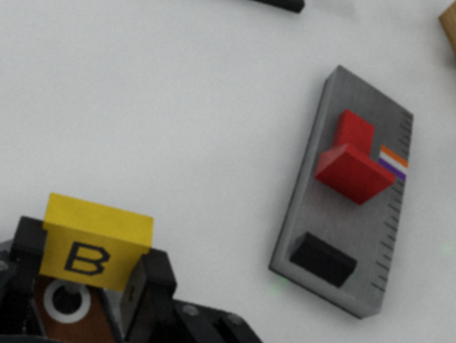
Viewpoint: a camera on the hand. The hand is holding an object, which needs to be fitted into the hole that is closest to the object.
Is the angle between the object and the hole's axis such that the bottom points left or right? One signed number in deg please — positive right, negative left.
-6
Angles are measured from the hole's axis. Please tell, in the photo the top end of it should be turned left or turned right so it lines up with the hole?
left
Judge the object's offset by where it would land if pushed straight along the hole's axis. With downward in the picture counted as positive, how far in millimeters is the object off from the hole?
-3.3 mm
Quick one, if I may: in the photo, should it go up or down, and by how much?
Down, 3.3 mm
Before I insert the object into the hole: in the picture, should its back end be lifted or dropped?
Dropped
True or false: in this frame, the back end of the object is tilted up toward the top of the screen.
True
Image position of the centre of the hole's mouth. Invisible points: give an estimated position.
(67, 299)
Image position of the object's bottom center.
(72, 287)
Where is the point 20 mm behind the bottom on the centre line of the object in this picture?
(87, 251)
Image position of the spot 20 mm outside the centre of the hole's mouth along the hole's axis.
(72, 283)
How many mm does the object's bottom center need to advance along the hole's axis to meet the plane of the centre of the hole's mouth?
Unclear when looking along the axis: probably 0 to 16 mm. A look from the side would help.
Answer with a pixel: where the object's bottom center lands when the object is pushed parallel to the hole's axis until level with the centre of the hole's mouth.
(72, 289)
